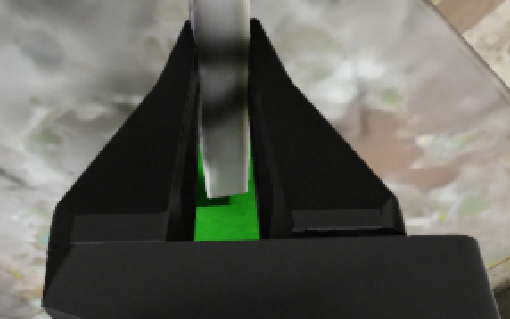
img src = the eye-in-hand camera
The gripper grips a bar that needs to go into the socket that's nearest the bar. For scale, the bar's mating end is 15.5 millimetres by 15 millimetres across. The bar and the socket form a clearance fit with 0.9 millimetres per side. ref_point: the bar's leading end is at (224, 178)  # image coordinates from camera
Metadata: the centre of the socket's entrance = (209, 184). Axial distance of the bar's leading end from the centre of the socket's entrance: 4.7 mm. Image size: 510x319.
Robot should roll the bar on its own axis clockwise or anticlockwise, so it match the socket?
clockwise
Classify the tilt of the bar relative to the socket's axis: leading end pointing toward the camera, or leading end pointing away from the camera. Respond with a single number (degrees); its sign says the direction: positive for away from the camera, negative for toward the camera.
-1
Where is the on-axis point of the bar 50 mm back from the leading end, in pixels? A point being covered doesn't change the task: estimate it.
(221, 96)
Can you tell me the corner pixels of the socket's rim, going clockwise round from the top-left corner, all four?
(186, 165), (230, 163), (233, 205), (187, 207)
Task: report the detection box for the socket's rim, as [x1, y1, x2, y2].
[186, 163, 233, 207]
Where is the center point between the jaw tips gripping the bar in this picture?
(222, 33)
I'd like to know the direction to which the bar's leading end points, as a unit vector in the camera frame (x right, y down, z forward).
[0.01, 0.62, 0.79]
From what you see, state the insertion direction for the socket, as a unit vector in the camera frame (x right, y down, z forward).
[0.01, 0.61, 0.79]
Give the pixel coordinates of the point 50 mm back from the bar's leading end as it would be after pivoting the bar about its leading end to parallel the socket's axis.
(221, 97)
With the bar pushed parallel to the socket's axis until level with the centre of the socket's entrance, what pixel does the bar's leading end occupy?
(224, 184)
